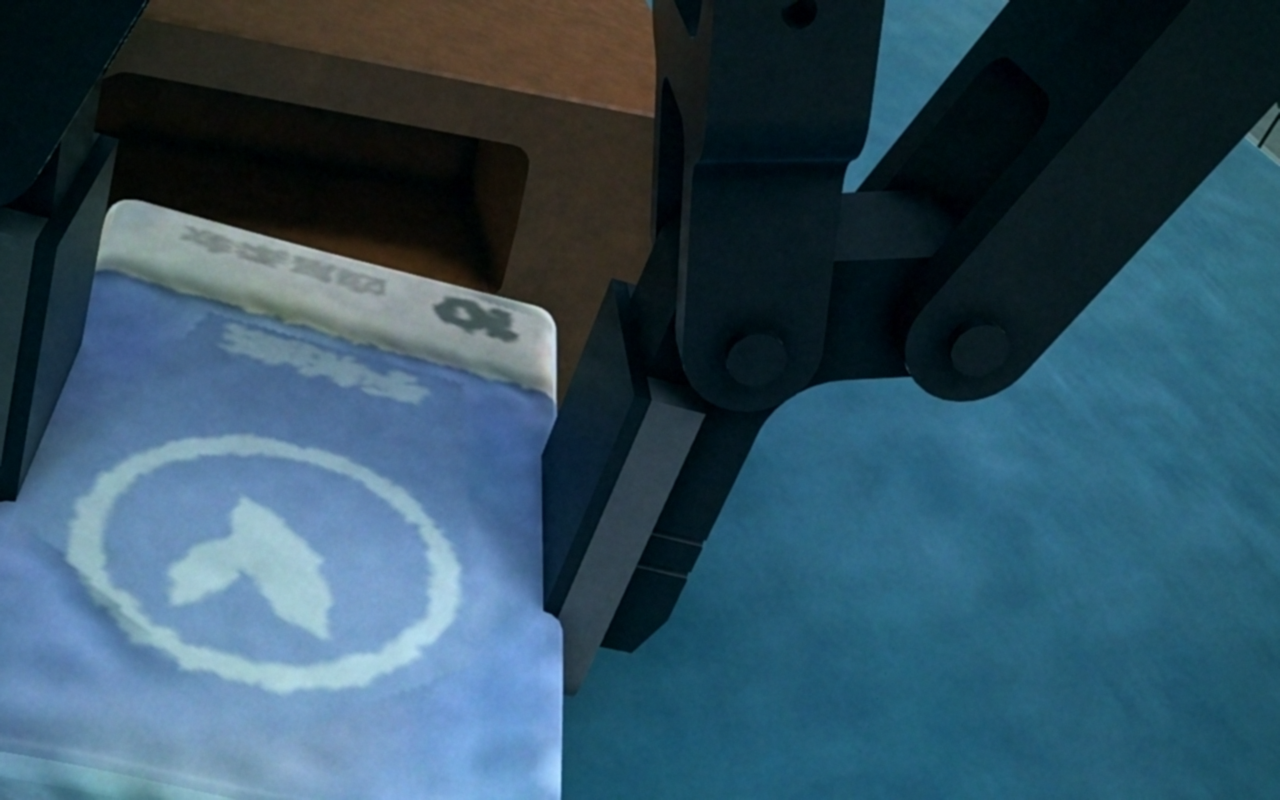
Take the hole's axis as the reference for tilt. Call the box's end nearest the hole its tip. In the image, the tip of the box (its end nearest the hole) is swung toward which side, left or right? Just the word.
right
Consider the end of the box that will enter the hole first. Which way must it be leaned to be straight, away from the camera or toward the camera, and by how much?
Toward the camera, 4°
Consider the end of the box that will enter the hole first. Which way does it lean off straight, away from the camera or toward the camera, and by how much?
Away from the camera, 4°
